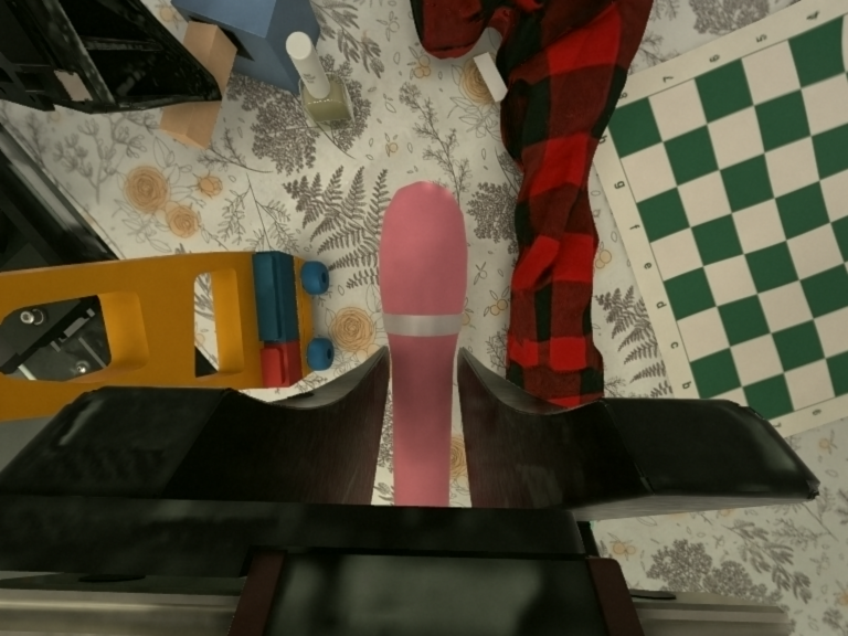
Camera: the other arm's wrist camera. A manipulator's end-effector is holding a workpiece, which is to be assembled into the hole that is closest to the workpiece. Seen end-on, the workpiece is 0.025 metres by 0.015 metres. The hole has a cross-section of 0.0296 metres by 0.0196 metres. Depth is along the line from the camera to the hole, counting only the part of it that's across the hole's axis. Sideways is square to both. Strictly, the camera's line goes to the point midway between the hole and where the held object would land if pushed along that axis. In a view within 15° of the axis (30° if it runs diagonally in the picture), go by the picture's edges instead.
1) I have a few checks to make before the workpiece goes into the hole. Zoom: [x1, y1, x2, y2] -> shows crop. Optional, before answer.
[90, 0, 320, 230]
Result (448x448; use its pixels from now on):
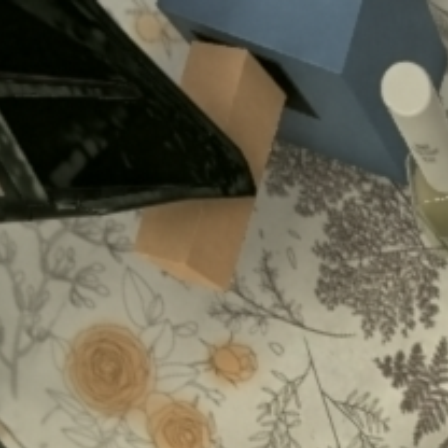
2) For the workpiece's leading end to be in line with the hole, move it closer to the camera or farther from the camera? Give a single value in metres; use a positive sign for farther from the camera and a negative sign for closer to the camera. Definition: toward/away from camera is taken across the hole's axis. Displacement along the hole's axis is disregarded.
0.0008
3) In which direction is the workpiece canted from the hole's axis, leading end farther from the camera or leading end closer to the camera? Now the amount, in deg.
Farther, 1°
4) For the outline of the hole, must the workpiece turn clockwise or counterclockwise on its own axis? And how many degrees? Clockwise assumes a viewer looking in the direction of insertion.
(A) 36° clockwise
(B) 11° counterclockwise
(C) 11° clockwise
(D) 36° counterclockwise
C
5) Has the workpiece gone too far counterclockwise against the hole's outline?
Yes
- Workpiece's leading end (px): (240, 68)
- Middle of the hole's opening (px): (259, 77)
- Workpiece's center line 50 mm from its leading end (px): (201, 205)
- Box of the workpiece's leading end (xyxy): [191, 39, 287, 95]
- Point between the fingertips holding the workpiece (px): (205, 132)
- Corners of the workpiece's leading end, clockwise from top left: (191, 39), (247, 48), (287, 95), (234, 86)
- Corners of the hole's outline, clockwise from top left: (195, 33), (277, 63), (315, 116), (243, 90)
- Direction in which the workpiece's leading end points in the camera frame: [0.33, -0.94, -0.05]
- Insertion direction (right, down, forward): [0.33, -0.94, -0.07]
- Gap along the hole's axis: 0.0020 m
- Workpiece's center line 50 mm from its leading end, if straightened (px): (203, 207)
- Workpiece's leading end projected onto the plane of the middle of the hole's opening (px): (242, 62)
